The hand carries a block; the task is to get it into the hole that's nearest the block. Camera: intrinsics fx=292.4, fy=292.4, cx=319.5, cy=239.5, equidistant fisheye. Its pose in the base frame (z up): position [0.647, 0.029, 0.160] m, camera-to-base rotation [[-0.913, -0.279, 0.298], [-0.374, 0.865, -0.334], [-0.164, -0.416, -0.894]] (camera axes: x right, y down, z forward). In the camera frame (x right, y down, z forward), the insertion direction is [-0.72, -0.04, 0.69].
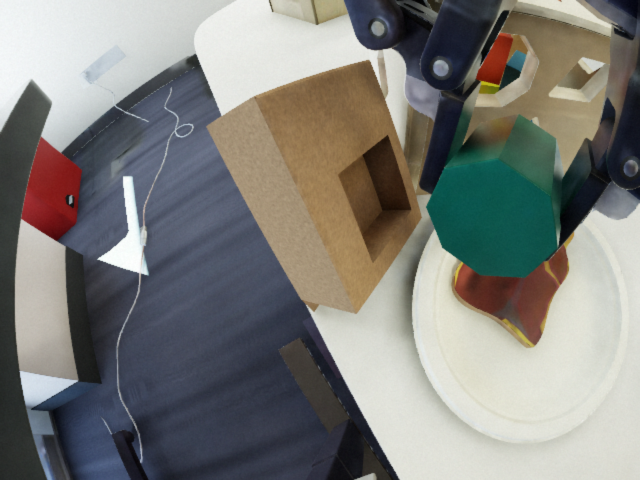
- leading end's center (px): [456, 196]
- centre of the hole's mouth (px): [381, 195]
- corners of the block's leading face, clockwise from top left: [464, 150], [478, 191], [443, 252], [423, 203]
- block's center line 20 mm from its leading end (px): [507, 190]
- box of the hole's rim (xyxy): [337, 134, 411, 263]
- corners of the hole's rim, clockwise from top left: [337, 174], [387, 134], [411, 210], [372, 263]
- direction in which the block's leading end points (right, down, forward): [-0.58, 0.01, 0.81]
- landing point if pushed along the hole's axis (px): [380, 199]
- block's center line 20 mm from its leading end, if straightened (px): [510, 195]
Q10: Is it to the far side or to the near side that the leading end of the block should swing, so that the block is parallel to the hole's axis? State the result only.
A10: near side
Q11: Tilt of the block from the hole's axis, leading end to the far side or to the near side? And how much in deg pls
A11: far side, 10°
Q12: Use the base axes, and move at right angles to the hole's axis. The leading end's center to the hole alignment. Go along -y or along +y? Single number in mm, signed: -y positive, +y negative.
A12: 1.9
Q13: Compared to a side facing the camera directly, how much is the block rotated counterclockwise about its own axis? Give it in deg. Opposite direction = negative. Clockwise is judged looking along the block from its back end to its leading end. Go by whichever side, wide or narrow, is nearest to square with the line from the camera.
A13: 27
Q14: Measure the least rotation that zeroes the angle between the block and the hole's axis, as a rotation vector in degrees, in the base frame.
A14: [1, -11, 2]
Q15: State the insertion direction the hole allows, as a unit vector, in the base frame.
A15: [0.87, 0.00, -0.48]
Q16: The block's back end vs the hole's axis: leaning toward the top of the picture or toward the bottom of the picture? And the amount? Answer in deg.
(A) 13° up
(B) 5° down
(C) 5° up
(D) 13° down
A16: C
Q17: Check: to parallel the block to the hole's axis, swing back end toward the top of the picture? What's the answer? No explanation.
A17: no
